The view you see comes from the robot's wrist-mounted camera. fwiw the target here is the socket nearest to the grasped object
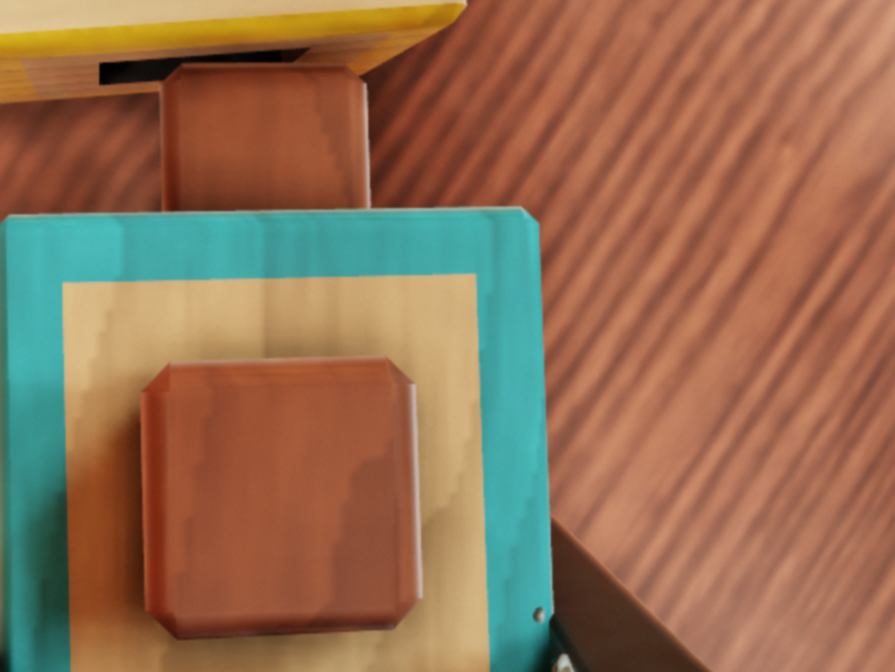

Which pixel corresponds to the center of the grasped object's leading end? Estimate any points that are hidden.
(262, 83)

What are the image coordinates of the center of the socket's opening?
(199, 68)

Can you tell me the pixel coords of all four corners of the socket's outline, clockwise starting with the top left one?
(98, 63), (312, 47), (283, 72), (98, 86)

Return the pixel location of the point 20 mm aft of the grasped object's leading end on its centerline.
(270, 371)

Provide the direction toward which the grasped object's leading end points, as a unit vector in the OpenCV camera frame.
[-0.03, -1.00, 0.04]

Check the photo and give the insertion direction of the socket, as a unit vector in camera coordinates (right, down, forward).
[-0.10, -0.99, -0.12]

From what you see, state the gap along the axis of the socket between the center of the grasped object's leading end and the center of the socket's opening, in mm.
1.7

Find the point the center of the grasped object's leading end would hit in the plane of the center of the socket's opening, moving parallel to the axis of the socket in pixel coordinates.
(259, 58)

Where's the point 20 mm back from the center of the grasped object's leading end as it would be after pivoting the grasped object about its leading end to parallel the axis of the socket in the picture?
(292, 367)

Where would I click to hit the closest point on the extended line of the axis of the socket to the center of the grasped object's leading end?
(201, 92)

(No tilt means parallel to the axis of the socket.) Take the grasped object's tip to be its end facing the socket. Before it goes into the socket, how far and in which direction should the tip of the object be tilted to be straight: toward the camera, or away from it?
9° toward the camera

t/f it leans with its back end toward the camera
true

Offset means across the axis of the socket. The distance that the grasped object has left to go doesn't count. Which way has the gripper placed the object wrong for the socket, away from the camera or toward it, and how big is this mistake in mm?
Toward the camera, 3.0 mm.

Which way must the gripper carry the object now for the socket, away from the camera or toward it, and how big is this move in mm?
Away from the camera, 3.0 mm.

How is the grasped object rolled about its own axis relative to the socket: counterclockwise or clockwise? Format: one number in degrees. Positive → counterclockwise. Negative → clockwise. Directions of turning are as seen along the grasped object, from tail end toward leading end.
6

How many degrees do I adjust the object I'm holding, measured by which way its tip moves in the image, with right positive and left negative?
-5°

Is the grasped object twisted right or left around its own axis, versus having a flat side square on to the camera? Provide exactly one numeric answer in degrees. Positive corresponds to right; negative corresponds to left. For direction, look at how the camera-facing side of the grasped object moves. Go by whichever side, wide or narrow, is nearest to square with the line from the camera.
1

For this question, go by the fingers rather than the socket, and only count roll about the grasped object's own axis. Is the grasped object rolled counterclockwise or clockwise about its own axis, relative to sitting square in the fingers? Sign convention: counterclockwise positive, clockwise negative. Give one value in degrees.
-1
